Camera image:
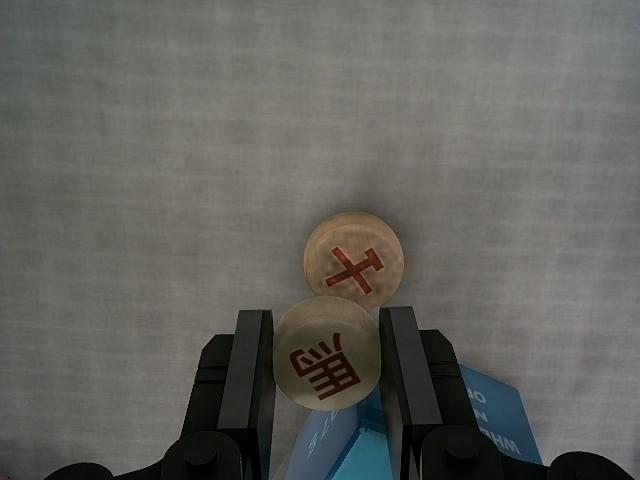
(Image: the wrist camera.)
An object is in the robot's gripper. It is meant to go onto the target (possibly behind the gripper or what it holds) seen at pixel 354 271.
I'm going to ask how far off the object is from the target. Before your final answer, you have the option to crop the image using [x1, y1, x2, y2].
[200, 160, 430, 390]
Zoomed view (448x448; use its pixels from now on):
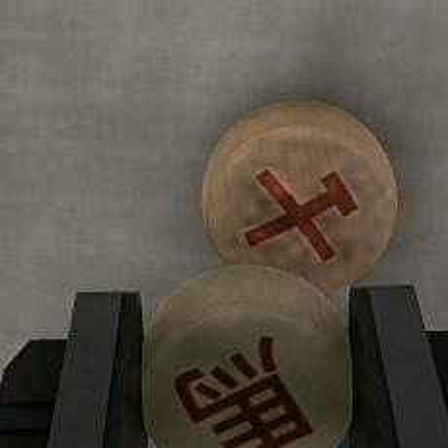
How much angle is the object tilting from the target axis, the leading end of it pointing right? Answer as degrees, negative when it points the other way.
0
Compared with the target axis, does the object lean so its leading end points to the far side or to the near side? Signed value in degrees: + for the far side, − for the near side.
0
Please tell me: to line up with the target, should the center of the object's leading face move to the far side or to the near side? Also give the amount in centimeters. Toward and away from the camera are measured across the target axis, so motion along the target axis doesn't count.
Near side, 1.0 cm
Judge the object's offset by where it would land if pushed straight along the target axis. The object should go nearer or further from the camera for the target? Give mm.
Nearer, 10 mm.
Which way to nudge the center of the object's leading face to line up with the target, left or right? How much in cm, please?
Right, 0.8 cm
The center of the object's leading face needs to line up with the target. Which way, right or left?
Right
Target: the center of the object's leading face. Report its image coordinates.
(246, 352)
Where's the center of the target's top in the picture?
(301, 216)
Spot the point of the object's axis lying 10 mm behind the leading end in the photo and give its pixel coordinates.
(247, 400)
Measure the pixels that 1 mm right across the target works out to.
7.9
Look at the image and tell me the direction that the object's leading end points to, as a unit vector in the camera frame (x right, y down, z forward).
[-0.01, -0.39, 0.92]
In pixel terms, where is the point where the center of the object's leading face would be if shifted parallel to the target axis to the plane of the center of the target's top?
(244, 287)
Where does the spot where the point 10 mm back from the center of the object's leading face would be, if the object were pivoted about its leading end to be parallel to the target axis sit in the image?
(247, 400)
